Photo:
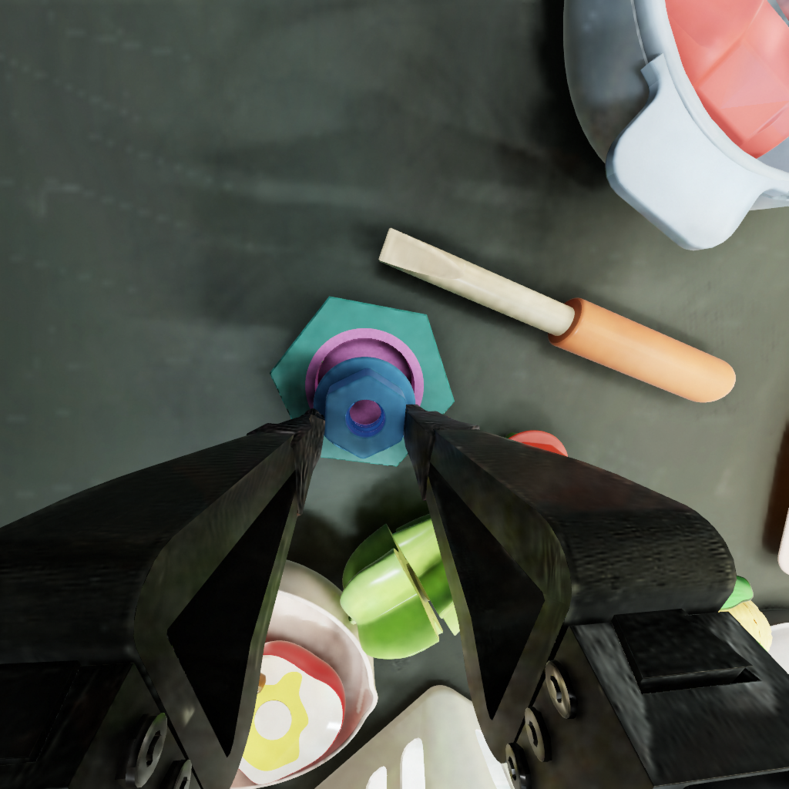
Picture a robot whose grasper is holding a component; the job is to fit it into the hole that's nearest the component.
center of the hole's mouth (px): (365, 388)
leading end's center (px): (365, 406)
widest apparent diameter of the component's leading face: 101 px
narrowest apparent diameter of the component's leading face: 95 px
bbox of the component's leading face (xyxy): [313, 356, 414, 452]
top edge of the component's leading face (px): (364, 356)
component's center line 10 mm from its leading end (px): (365, 415)
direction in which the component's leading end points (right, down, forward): [-0.09, -0.27, 0.96]
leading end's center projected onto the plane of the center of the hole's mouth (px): (365, 400)
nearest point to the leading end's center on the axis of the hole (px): (365, 393)
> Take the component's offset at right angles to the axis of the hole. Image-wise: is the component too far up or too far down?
Too far down
